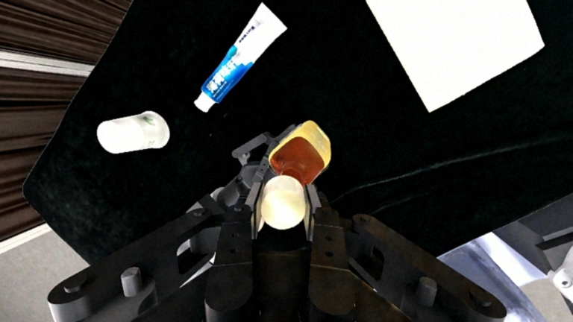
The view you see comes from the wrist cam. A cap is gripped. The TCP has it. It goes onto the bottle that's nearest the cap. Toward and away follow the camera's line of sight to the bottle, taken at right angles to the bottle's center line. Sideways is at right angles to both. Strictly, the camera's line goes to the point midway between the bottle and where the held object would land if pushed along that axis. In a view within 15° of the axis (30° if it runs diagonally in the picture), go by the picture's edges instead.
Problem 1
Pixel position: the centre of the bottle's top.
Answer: (290, 180)

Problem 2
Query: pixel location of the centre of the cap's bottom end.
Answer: (284, 193)

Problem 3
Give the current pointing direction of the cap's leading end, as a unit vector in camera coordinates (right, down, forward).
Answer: [0.00, -0.28, 0.96]

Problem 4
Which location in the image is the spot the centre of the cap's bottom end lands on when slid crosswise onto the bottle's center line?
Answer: (283, 194)

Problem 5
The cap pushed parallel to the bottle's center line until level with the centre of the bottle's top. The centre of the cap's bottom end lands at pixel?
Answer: (290, 179)

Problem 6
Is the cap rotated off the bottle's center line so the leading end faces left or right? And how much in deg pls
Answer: 9° left
